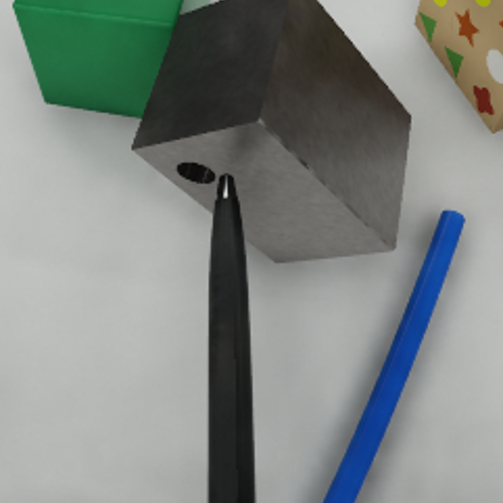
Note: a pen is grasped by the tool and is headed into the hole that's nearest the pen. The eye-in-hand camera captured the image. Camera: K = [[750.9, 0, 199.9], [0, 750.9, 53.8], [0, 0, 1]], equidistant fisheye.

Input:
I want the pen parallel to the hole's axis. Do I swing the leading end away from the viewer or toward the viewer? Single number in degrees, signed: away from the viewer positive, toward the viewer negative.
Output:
-5

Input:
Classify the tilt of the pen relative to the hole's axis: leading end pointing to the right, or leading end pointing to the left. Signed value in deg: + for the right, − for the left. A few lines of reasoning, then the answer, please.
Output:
Leading end at (226, 176)
50 mm back along its center line: (230, 386)
If it were straight, that would be at (168, 383)
The difference has a component of 59.4 px to the right
At about 5.0 px/mm, that's 59.4 / 5.0 = 11.9 mm
Its back end leans asin(11.9 / 50) = 14° that way, so its leading end points to the left
Final answer: -14

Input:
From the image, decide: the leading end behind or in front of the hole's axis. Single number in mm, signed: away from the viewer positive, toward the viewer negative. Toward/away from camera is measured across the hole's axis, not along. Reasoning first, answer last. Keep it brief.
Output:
Leading end at (226, 176), hole at (196, 173)
Gap along the axis ≈ 3.4 mm
Pushed straight in, it lands at (229, 164)
Its miss has a component of 17.6 px toward the viewer
Scale that way ≈ 2.0 px/mm
Offset = 17.6 / 2.0 = 8.8 mm
Final answer: -8.8

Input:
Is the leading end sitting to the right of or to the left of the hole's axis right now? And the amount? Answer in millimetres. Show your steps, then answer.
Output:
Leading end at (226, 176), hole at (196, 173)
Gap along the axis ≈ 3.4 mm
Pushed straight in, it lands at (229, 164)
Its miss has a component of 29.8 px to the right
Scale that way ≈ 4.21 px/mm
Offset = 29.8 / 4.21 = 7.1 mm
Final answer: right, 7.1 mm
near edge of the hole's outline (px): (198, 163)
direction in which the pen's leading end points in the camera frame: [0.00, -0.75, 0.66]
